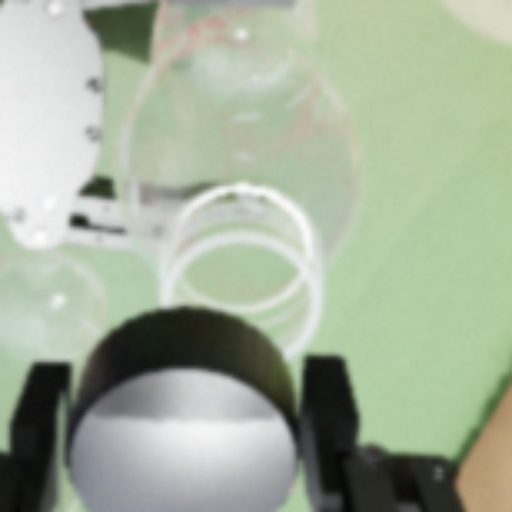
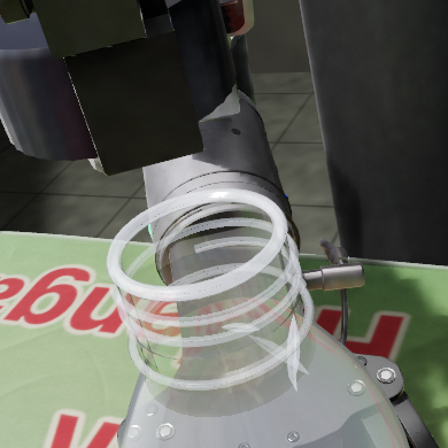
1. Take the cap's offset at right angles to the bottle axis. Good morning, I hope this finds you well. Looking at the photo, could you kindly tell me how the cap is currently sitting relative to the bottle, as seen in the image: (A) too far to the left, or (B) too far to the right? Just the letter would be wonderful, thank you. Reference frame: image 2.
A
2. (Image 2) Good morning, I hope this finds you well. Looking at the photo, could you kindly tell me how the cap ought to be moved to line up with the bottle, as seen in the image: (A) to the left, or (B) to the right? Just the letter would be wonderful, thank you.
B
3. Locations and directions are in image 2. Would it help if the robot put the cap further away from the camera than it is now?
No
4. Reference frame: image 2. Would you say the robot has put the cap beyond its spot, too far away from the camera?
Yes
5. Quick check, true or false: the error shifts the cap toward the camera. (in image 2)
False
